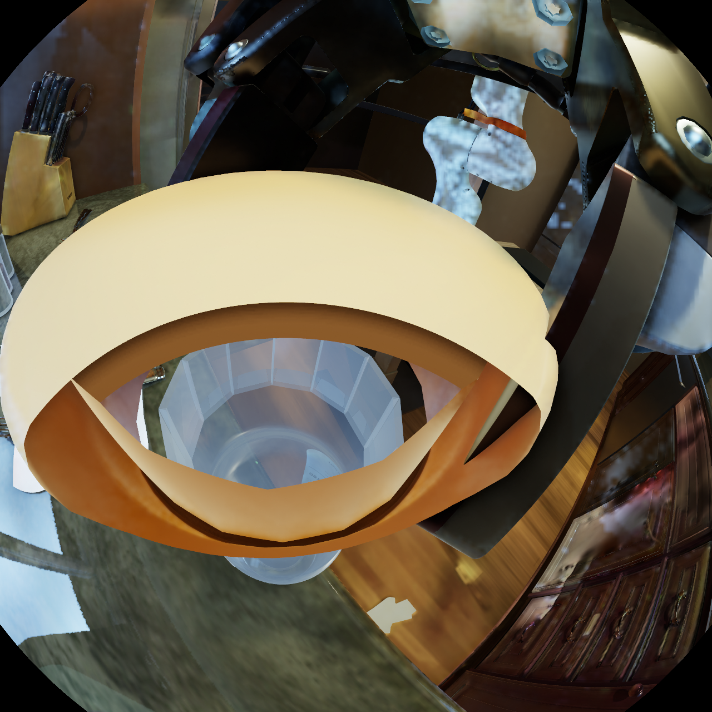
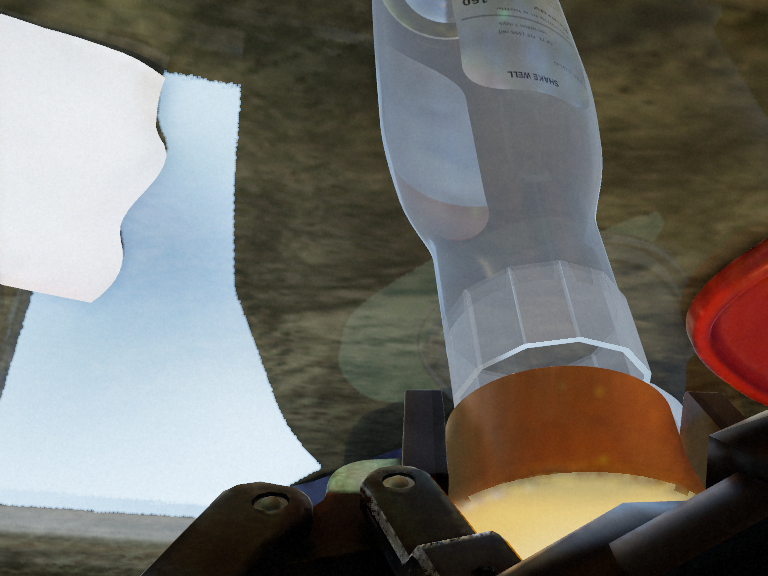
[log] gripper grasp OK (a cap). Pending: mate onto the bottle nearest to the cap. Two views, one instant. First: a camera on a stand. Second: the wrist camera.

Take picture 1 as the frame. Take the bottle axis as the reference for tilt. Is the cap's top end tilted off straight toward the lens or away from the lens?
Away from the lens, 2 degrees.

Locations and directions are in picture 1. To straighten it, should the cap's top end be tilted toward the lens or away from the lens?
Toward the lens, 2 degrees.

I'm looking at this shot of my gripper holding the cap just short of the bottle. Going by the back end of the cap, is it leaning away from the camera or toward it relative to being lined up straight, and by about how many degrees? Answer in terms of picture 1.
Away from the camera, 2°

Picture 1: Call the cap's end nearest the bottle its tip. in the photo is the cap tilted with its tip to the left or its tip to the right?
right

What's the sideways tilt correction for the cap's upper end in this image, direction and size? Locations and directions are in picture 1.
Right, 4°

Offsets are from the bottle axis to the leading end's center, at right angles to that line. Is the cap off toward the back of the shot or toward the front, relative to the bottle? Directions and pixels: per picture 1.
Toward the front

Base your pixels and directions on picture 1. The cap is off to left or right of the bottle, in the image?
Left
